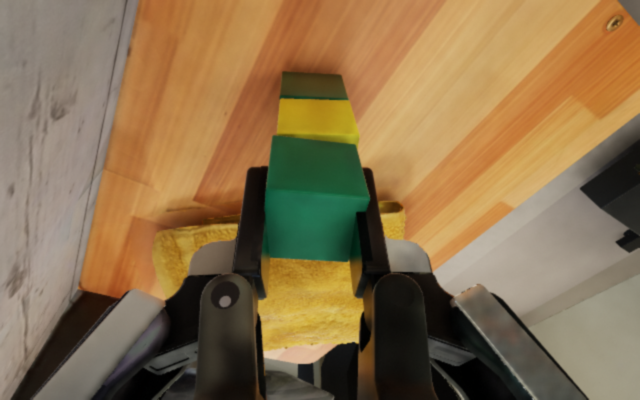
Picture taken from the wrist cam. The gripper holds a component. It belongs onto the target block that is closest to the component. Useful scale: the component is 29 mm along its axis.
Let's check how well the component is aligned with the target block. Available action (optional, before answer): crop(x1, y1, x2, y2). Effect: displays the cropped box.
crop(240, 110, 430, 300)
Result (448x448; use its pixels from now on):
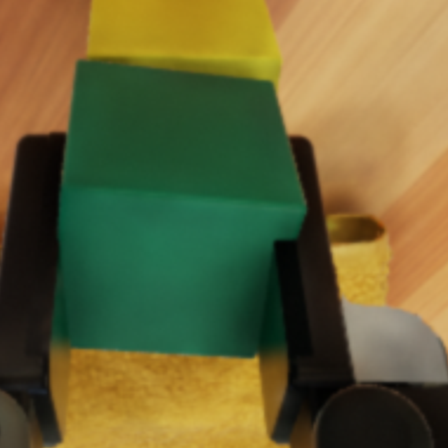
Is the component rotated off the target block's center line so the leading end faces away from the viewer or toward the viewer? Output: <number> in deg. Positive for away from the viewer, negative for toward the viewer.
0
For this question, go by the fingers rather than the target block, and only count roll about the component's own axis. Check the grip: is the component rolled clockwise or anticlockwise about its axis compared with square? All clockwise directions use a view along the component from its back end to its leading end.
Clockwise
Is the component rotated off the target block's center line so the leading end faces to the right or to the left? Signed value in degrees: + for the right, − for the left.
0
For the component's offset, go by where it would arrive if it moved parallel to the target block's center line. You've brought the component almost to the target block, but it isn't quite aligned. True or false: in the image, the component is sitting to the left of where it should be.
True
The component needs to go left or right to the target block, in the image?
Right
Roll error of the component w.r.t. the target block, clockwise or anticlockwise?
Clockwise
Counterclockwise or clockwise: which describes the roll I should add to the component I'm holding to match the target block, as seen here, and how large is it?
Counterclockwise, 6°.
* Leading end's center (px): x=163, y=148
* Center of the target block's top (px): x=181, y=138
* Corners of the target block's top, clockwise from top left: x=85, y=54, x=284, y=58, x=261, y=207, x=91, y=207
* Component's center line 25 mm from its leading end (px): x=168, y=261
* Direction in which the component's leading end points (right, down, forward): [-0.05, -0.66, 0.75]
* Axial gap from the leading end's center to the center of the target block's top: 3 mm
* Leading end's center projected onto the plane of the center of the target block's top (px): x=162, y=138
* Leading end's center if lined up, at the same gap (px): x=181, y=147
